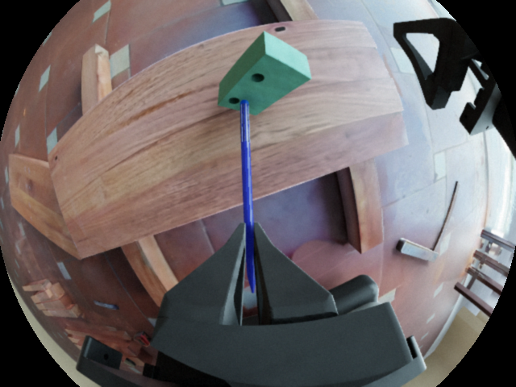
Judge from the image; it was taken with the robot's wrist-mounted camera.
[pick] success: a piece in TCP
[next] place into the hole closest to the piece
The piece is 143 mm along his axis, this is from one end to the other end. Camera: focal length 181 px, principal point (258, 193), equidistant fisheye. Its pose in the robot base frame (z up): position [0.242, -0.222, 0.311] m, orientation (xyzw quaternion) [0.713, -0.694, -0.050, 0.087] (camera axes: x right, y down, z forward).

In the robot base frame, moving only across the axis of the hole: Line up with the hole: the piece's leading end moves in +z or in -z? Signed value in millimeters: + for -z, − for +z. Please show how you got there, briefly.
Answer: Move right ≈ -8.2 mm, along [0.02, -1.00, -0.06]
Move away from the camera ≈ 3.1 mm, along [-0.28, 0.05, -0.96]
z: -8.2 × -0.06 + 3.1 × -0.96 = -2.5 mm
So: +2.5

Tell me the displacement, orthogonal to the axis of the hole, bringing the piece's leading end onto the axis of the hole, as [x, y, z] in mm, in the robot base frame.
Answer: [-1.1, 8.4, -2.5]

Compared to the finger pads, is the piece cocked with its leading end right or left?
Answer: Left

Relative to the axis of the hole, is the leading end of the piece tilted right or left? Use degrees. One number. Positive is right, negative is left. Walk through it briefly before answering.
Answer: Leading end at (244, 101)
50 mm back along its center line: (246, 160)
If it were straight, that would be at (244, 161)
The difference has a component of 1.7 px right
At about 1.43 px/mm, that's 1.7 / 1.43 = 1.2 mm
Its tail end leans asin(1.2 / 50) = 1° that way, so its leading end points left
So: -1

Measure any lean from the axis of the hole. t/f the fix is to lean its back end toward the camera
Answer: false

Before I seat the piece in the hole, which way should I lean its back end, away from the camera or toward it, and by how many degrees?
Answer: Away from the camera, by 2 degrees.

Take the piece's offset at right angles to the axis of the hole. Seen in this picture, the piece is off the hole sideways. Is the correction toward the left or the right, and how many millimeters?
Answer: Toward the left, 8.2 mm

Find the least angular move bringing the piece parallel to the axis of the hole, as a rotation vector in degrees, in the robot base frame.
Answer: [0, -2, -1]

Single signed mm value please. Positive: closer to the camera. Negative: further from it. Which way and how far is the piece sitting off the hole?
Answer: 3.1

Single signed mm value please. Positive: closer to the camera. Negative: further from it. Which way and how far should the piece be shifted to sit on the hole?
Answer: -3.1

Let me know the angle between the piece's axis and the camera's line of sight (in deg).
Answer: 54

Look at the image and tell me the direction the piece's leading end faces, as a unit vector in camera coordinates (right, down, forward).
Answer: [-0.05, -0.99, 0.12]

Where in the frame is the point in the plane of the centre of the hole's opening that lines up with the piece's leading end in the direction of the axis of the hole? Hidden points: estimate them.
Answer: (244, 98)

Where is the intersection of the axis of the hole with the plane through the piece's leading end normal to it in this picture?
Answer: (233, 103)
